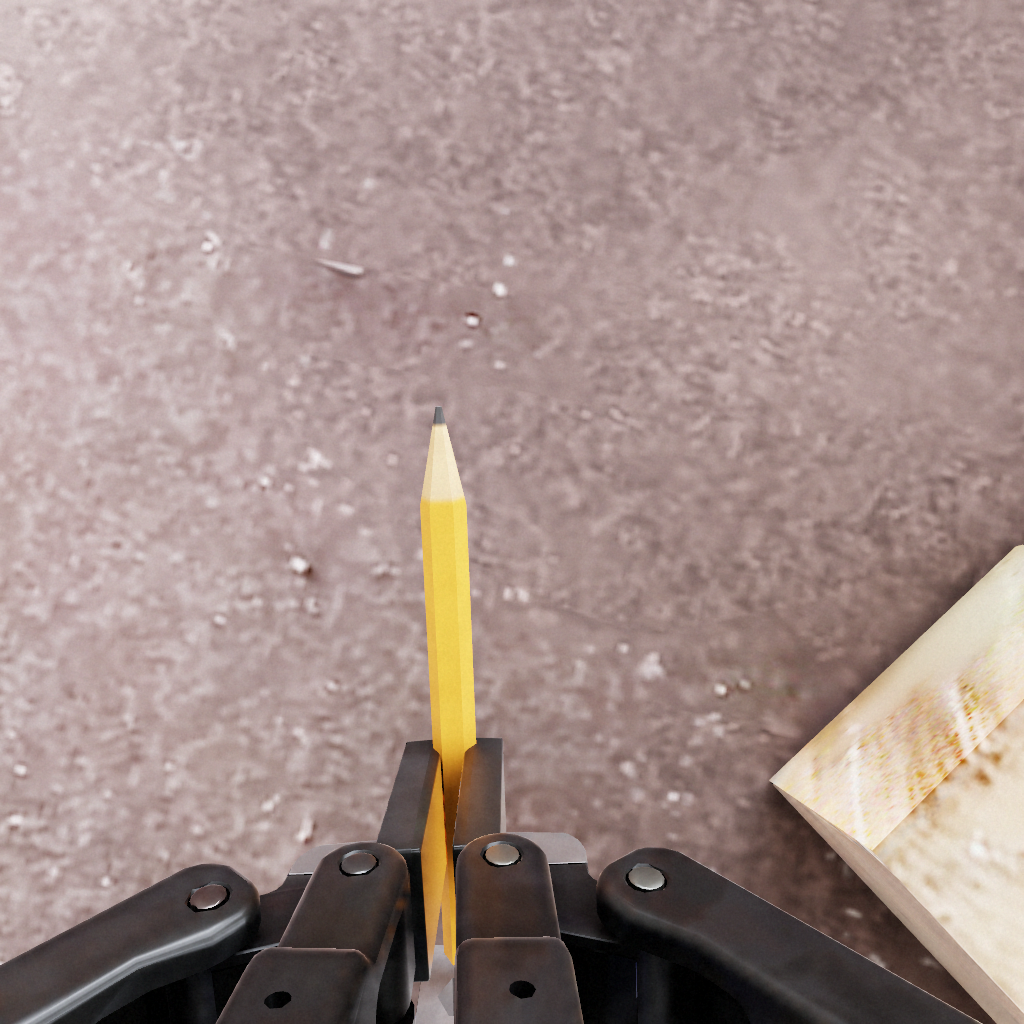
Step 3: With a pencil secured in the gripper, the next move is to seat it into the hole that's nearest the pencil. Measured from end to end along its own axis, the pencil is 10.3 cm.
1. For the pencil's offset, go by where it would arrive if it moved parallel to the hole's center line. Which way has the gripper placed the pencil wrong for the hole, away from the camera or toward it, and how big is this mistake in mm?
Away from the camera, 4.1 mm.
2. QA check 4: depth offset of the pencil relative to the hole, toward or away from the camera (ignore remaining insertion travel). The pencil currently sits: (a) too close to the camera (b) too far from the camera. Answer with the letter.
b
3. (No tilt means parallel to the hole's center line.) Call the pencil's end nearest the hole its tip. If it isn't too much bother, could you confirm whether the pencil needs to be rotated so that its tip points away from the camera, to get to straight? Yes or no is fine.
Yes
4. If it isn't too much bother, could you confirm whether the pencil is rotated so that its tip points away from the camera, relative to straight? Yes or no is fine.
No
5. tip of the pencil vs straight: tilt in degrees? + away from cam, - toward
-2°
